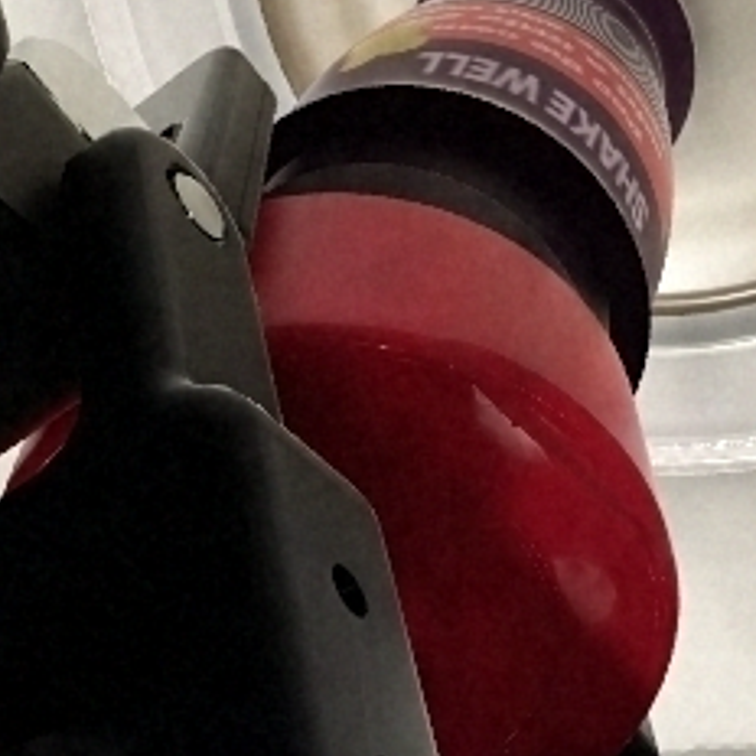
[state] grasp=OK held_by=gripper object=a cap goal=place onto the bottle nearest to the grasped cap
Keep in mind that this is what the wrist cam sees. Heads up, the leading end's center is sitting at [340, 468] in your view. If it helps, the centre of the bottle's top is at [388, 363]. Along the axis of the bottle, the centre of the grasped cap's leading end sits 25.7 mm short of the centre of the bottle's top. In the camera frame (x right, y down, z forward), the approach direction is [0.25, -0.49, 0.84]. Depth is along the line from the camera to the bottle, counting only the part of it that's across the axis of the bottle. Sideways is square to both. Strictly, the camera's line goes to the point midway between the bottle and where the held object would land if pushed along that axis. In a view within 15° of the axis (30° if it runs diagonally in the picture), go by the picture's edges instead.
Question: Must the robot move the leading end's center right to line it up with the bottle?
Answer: no
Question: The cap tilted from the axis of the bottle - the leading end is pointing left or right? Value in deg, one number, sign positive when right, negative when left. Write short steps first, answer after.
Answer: Leading end at [340, 468]
10 mm back along its center line: [336, 540]
If it were straight, that would be at [305, 535]
The difference has a component of 29.8 px right
At about 12.9 px/mm, that's 29.8 / 12.9 = 2.3 mm
Its tail end leans asin(2.3 / 10) = 13° that way, so its leading end points left
Answer: -13
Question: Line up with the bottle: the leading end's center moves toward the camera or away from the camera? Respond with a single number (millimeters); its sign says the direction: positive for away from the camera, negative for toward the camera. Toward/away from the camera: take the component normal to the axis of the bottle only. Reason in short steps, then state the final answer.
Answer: Leading end at [340, 468], bottle at [388, 363]
Gap along the axis ≈ 25.7 mm
Pushed straight on, it lands at [412, 334]
Its miss has a component of 36.9 px toward the camera
Scale that way ≈ 8.62 px/mm
Offset = 36.9 / 8.62 = 4.3 mm
Answer: 4.3
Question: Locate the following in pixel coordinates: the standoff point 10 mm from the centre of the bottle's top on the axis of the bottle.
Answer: [362, 411]
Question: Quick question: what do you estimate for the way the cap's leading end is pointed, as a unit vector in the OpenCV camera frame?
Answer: [0.01, -0.52, 0.85]
